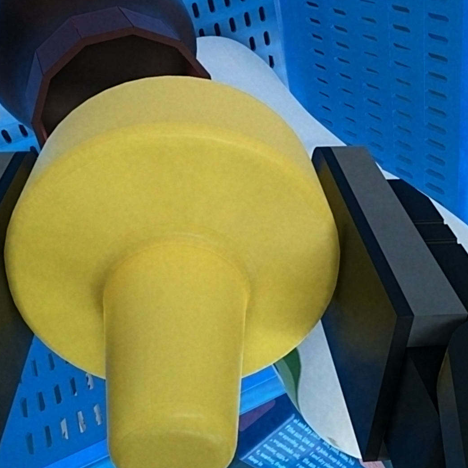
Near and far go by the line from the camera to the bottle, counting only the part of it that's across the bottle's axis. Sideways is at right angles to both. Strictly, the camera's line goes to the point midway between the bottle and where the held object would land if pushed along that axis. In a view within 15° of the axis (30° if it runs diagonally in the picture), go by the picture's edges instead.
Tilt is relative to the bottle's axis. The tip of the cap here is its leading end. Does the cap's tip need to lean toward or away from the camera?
It needs to lean toward the camera.
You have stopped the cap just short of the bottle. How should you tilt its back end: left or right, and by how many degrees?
Right, 15.3°
